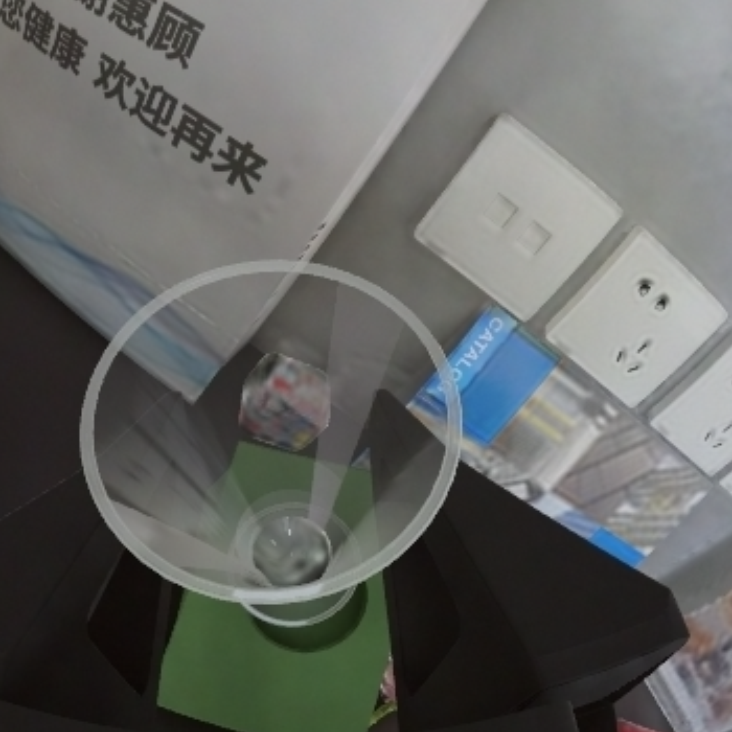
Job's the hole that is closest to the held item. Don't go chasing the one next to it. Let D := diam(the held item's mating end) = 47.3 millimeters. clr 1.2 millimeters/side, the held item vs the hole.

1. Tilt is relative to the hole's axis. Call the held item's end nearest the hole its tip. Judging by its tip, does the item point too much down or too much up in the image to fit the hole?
down

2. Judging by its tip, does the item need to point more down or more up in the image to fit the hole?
up

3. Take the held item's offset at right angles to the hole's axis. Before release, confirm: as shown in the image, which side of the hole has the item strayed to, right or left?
Left

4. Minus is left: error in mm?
-5 mm

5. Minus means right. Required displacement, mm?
-5 mm

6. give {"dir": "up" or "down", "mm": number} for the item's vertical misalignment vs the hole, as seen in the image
{"dir": "up", "mm": 12}

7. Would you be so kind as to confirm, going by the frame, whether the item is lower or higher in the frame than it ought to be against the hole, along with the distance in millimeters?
Higher, 12 mm

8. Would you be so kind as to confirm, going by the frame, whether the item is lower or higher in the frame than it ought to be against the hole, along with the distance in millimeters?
Higher, 12 mm
